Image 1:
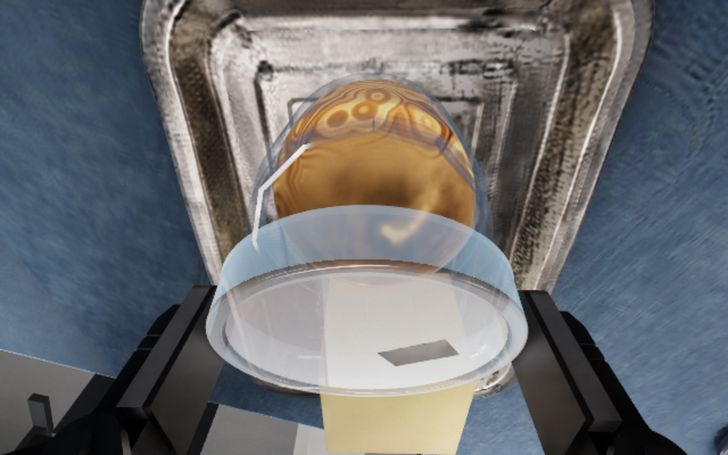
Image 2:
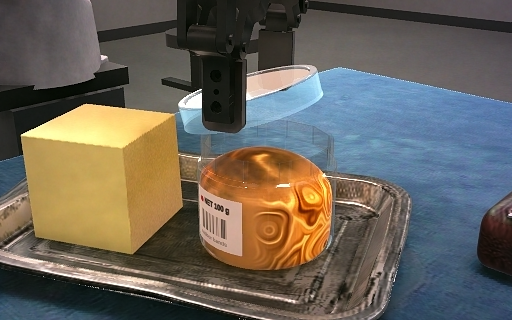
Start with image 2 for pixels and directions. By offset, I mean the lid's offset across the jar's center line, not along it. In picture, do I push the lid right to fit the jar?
Yes
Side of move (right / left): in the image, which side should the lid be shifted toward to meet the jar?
Right
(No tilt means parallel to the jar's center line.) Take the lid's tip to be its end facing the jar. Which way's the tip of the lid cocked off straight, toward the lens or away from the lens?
Toward
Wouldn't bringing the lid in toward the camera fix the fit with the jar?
Yes
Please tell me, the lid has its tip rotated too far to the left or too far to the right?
Too far to the right.
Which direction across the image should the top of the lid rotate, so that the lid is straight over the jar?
Right
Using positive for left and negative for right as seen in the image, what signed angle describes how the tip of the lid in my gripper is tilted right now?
-14°
